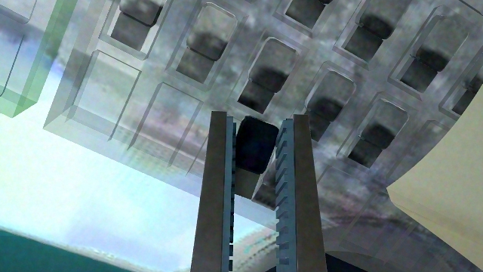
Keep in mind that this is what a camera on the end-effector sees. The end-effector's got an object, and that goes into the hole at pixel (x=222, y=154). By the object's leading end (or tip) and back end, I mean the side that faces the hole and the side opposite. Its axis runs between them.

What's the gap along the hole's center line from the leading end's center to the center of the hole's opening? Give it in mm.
18.3 mm
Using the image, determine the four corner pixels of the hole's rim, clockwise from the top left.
x=220, y=110, x=261, y=131, x=224, y=194, x=184, y=176
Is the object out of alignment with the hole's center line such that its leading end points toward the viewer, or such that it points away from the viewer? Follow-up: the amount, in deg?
away, 13°
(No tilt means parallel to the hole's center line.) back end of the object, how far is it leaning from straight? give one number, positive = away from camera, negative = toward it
-13°
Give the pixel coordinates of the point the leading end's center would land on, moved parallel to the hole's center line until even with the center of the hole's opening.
x=246, y=137
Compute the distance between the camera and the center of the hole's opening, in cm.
16.6 cm
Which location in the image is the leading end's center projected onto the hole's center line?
x=222, y=173
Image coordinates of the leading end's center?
x=248, y=155
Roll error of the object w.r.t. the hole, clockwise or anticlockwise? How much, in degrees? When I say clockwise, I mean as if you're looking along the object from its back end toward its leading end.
anticlockwise, 8°
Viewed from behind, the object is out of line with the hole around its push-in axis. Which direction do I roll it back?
Clockwise
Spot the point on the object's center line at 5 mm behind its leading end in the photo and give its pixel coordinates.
x=249, y=157
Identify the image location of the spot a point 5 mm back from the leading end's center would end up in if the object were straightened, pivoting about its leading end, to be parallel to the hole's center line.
x=249, y=160
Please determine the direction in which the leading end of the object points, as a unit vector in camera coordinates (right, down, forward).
[-0.01, -0.15, 0.99]
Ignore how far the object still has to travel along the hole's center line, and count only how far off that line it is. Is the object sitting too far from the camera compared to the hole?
No
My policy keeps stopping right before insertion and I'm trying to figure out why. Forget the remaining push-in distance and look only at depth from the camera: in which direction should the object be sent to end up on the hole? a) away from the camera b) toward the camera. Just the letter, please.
a
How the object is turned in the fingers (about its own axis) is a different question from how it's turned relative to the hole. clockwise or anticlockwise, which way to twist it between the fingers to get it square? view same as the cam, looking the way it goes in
anticlockwise
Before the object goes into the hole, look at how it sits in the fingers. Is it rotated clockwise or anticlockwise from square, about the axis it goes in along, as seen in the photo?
It's rotated clockwise from square.
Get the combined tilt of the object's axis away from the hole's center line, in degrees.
13°
